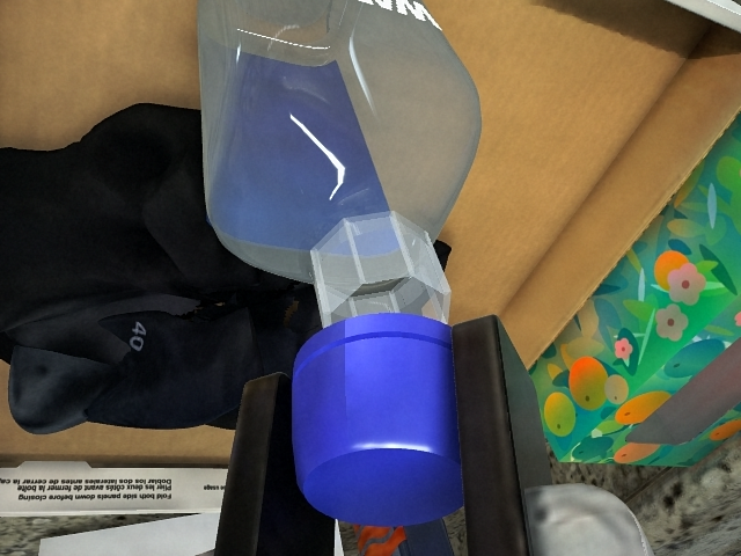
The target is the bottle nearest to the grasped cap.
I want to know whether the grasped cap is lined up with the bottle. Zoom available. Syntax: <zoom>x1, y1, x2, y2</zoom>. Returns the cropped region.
<zoom>170, 126, 600, 556</zoom>
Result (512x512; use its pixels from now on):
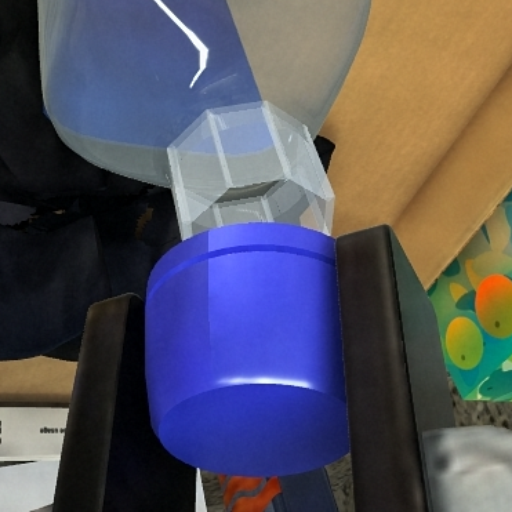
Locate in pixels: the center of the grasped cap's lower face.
[258, 290]
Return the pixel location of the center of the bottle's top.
[259, 230]
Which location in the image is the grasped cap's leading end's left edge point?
[150, 302]
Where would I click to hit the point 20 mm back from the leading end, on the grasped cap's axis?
[260, 422]
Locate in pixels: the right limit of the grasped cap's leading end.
[371, 277]
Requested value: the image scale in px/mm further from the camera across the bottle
4.0
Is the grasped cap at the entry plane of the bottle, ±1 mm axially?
No
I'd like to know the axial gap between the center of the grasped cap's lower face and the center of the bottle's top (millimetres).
14.2 mm
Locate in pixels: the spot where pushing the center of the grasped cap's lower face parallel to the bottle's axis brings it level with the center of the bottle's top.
[238, 217]
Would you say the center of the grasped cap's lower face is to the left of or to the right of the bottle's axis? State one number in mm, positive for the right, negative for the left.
-2.6
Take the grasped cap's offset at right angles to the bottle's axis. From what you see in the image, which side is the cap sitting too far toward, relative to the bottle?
The left
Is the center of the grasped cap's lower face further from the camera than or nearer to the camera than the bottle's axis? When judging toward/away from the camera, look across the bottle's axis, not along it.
Nearer
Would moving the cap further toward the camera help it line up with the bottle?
No
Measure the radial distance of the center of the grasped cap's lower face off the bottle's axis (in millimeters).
5.1 mm
